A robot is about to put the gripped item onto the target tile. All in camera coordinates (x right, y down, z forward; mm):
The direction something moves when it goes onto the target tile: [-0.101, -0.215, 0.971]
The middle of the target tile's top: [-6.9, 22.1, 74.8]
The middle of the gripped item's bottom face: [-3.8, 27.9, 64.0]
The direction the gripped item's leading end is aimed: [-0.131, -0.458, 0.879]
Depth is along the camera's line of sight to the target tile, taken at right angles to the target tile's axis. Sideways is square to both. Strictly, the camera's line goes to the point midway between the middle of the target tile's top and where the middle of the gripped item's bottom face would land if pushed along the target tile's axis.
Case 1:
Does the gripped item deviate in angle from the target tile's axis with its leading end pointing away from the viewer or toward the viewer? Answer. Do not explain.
Toward
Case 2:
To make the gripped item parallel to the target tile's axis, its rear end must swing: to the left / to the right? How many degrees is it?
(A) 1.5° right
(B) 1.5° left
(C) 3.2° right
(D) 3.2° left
B
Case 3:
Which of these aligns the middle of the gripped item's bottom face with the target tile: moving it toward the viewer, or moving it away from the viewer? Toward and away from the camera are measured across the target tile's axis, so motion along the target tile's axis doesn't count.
Toward
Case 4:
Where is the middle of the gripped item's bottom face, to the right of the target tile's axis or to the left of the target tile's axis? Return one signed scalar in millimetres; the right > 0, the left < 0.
2
